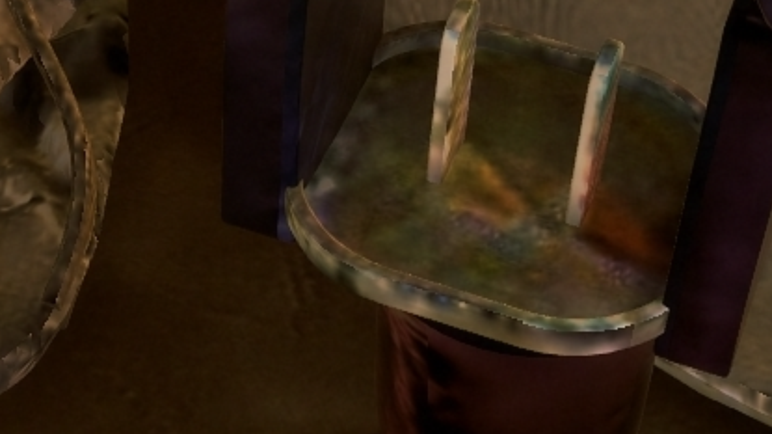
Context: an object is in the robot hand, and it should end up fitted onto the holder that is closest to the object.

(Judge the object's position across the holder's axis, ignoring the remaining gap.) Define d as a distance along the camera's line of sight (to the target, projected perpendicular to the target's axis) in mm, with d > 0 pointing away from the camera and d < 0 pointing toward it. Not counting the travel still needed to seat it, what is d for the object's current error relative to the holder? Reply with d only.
-2
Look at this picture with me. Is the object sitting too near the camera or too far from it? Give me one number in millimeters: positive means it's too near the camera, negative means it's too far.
+2 mm
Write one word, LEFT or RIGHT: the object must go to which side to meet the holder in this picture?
RIGHT
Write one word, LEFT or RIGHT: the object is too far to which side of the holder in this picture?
LEFT
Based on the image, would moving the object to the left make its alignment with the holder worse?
Yes
